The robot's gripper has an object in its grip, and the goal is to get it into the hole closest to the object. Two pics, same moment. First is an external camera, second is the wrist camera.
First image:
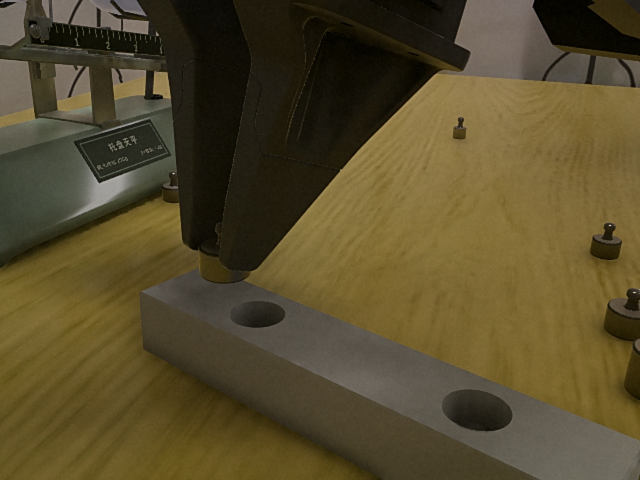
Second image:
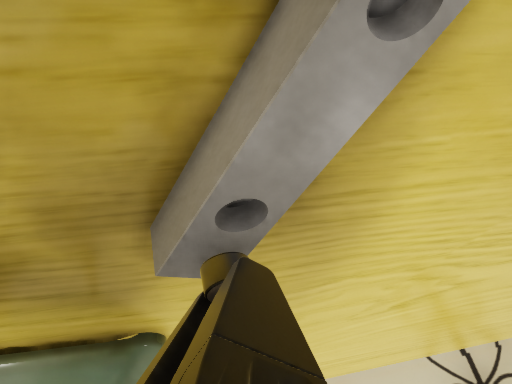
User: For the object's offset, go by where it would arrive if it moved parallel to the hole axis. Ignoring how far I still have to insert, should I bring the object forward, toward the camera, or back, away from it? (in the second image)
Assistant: I should bring it forward.

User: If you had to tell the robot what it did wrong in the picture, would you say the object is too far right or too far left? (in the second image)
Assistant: I'd say it's too far left.
